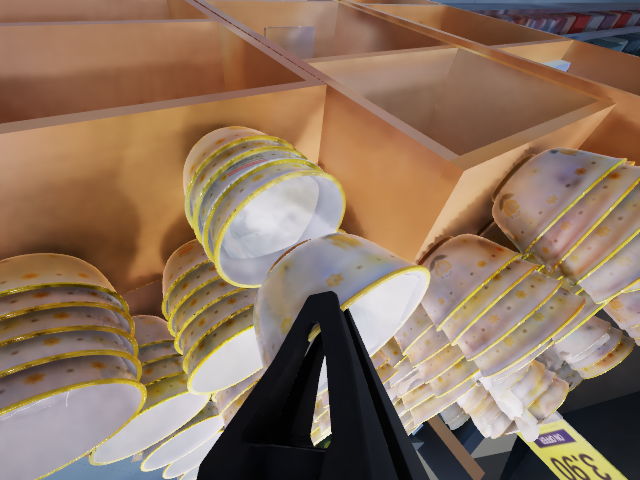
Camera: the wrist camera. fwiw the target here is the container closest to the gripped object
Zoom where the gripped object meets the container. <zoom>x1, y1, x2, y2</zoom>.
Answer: <zoom>90, 90, 330, 330</zoom>
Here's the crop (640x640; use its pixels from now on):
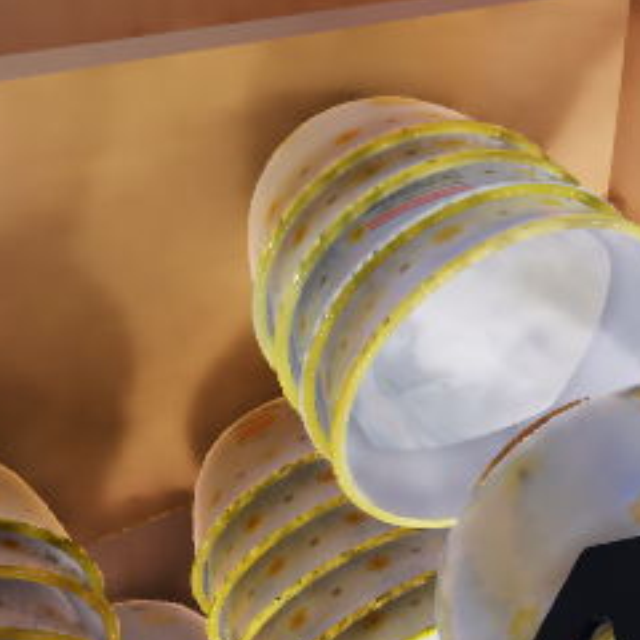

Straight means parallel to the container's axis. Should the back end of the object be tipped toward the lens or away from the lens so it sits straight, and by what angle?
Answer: Away from the lens, 3°

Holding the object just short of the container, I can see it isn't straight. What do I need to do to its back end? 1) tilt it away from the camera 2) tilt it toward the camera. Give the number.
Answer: 1

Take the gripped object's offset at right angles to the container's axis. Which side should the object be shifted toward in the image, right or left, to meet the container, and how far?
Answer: Right, 8 mm

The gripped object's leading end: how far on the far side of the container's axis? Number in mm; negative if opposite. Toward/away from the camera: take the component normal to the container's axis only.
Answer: -5

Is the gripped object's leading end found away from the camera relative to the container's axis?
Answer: No

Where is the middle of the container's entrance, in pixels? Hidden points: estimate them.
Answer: (527, 391)

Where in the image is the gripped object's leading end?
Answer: (562, 479)

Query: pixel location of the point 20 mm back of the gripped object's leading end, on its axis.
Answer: (603, 530)

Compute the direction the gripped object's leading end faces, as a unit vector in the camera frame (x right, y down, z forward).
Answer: [-0.57, -0.61, 0.55]

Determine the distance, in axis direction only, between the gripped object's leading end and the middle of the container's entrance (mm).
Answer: 34 mm

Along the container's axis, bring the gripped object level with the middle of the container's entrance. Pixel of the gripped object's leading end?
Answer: (501, 399)
